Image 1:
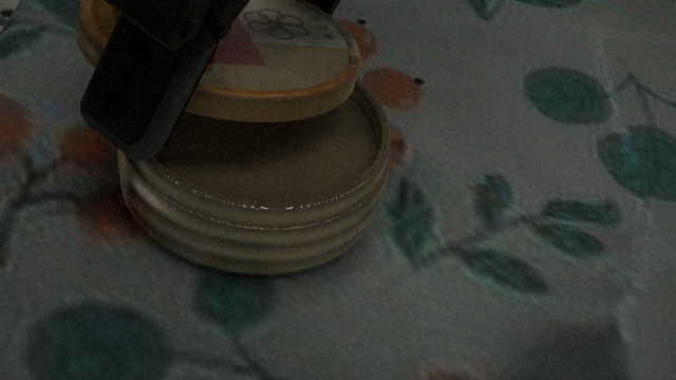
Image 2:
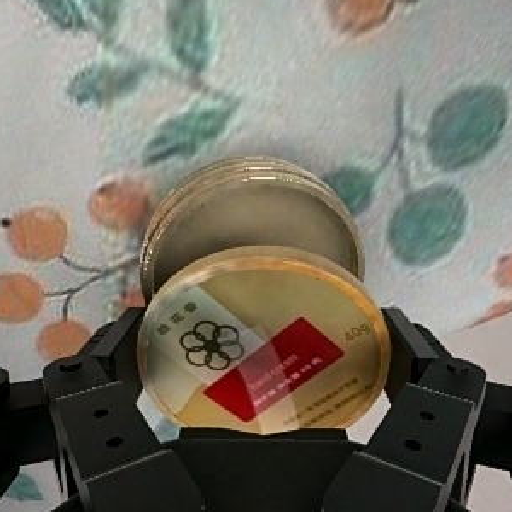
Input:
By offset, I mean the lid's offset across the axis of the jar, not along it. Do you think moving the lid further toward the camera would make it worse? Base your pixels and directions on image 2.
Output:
No
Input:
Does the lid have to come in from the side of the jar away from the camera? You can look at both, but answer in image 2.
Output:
Yes
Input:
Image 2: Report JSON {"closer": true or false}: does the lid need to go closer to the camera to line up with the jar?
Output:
{"closer": true}
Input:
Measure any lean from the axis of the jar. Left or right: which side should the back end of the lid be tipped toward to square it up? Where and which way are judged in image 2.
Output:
Right
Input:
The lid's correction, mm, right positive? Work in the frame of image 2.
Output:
5 mm
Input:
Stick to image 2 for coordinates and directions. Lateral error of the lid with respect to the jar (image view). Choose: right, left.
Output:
Left
